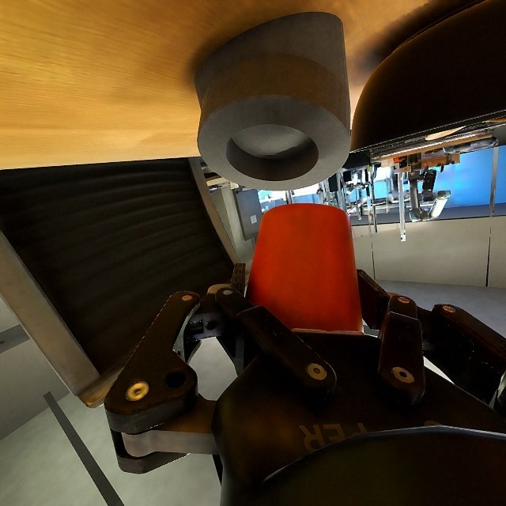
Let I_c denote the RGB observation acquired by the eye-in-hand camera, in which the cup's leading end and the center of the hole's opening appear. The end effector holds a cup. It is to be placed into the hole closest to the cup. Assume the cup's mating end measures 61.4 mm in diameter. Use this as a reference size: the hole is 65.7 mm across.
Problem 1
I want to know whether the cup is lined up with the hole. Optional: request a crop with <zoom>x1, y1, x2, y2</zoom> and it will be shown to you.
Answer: <zoom>150, 60, 460, 370</zoom>
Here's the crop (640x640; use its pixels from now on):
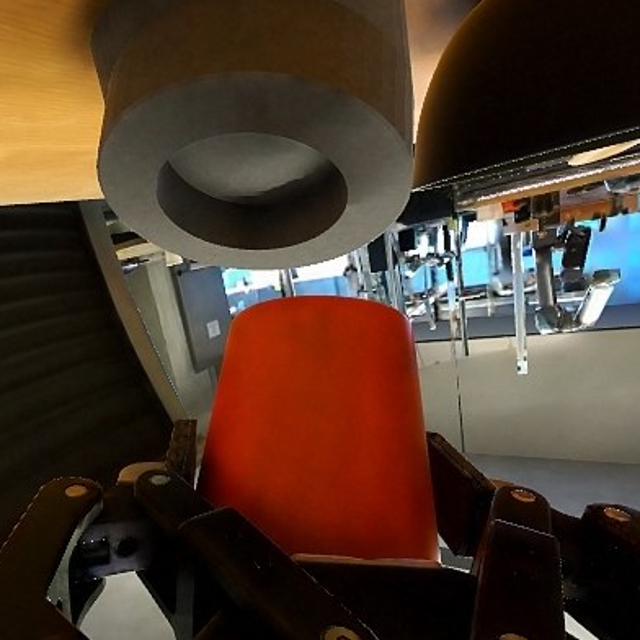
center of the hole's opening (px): [249, 202]
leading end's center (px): [318, 320]
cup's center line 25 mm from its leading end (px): [314, 396]
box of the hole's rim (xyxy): [155, 132, 347, 249]
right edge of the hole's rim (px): [346, 204]
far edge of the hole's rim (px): [252, 249]
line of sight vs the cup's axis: 74°
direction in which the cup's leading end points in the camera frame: [0.08, -0.99, 0.11]
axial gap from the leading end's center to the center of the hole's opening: 41.8 mm
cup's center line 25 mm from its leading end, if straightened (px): [314, 395]
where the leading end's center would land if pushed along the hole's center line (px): [324, 204]
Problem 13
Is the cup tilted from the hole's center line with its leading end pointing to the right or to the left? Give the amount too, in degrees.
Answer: 0°
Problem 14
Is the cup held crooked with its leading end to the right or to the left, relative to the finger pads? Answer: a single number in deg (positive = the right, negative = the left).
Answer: 2
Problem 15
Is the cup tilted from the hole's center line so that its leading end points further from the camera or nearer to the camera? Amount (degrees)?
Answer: 5° nearer
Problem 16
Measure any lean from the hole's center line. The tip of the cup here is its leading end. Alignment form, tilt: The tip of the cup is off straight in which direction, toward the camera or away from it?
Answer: The tip is off straight by 5° toward the camera.
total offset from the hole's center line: 25.6 mm
